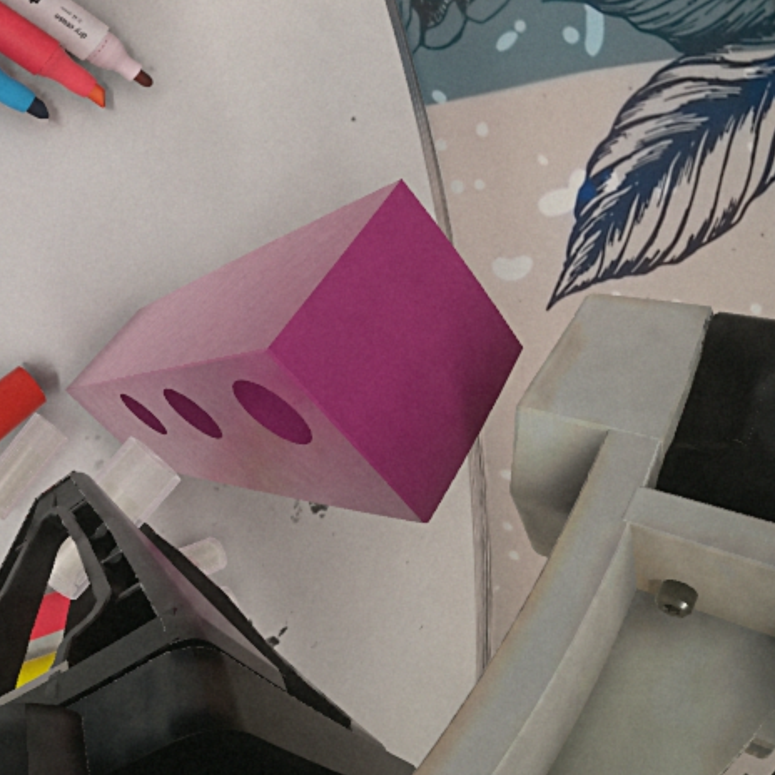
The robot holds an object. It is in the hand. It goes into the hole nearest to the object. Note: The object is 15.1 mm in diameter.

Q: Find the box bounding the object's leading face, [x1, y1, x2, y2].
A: [130, 436, 181, 480]
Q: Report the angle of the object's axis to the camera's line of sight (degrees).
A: 84
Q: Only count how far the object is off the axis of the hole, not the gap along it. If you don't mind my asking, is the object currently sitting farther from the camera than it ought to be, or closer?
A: farther
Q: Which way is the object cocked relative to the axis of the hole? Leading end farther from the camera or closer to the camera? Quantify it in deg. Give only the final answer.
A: 4 degrees closer
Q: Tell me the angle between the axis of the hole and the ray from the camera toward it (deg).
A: 75
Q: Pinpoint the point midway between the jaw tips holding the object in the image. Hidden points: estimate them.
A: (88, 515)
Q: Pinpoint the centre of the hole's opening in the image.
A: (192, 414)
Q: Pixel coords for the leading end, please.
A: (155, 458)
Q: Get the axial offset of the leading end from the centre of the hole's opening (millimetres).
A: 11.5
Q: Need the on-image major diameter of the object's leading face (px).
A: 67
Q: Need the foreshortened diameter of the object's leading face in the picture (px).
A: 7
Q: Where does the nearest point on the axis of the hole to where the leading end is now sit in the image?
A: (159, 454)
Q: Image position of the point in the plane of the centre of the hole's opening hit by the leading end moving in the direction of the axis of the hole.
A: (187, 420)
